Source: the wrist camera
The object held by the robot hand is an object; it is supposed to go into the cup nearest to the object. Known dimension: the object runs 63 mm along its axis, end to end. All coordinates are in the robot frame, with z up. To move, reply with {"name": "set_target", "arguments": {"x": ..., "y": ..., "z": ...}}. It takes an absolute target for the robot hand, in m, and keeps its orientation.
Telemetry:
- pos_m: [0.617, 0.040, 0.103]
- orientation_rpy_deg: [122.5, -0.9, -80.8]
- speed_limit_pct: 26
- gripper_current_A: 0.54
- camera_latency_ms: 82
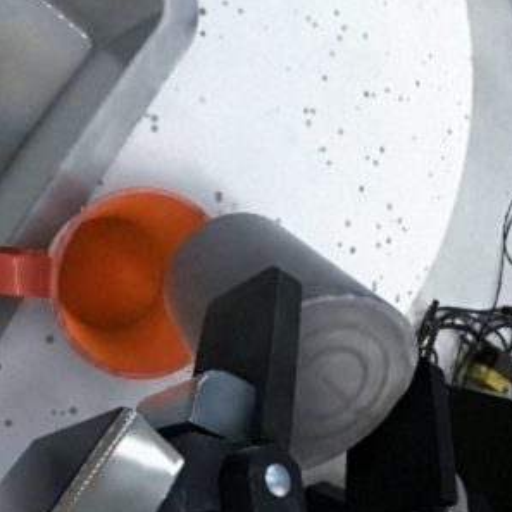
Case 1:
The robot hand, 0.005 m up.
{"name": "set_target", "arguments": {"x": 0.617, "y": 0.040, "z": 0.108}}
